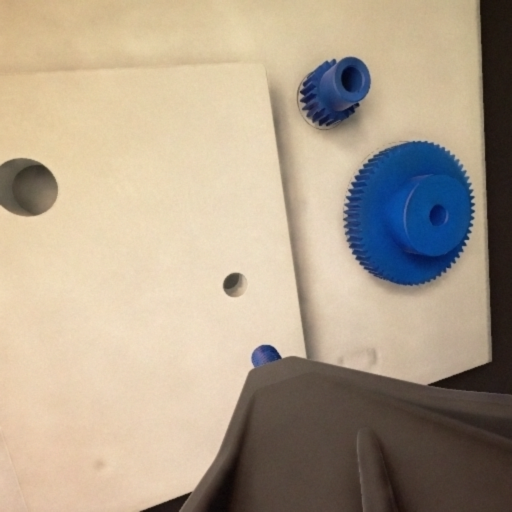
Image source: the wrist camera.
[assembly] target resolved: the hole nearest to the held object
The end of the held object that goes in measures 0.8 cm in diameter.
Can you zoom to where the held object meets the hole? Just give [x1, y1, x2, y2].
[160, 220, 350, 410]
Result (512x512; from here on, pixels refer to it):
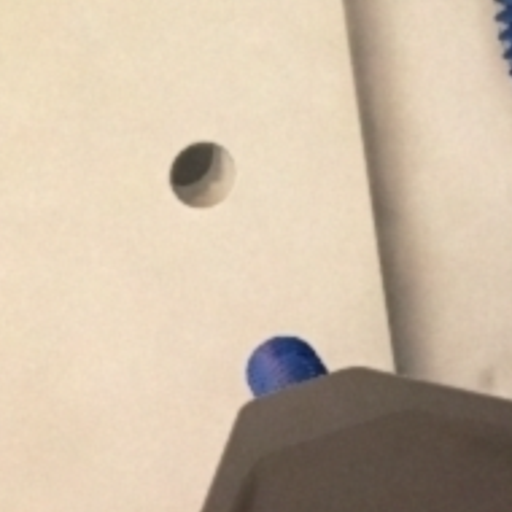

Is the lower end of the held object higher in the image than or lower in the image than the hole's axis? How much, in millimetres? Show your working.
Leading end at [281, 367], hole at [204, 175]
Gap along the axis ≈ 26.4 mm
Pushed straight in, it lands at [222, 287]
Its miss has a component of 112.9 px down in the image
Scale that way ≈ 7.1 px/mm
Offset = 112.9 / 7.1 = 15.9 mm
=> 15.9 mm lower
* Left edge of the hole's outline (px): [170, 177]
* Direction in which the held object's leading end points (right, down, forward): [-0.24, -0.15, 0.96]
